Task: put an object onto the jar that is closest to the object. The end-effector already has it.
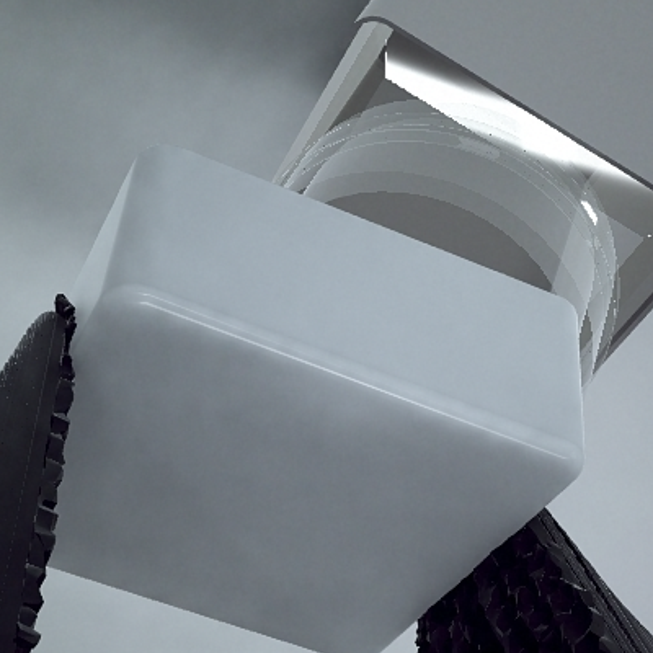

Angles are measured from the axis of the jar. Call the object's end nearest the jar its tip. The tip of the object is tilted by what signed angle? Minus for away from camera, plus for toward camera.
+8.6°
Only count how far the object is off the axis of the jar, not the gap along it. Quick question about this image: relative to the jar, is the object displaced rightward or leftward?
It's displaced leftward.
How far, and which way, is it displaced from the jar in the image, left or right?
13.8 mm left
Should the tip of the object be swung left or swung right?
It should be swung right.
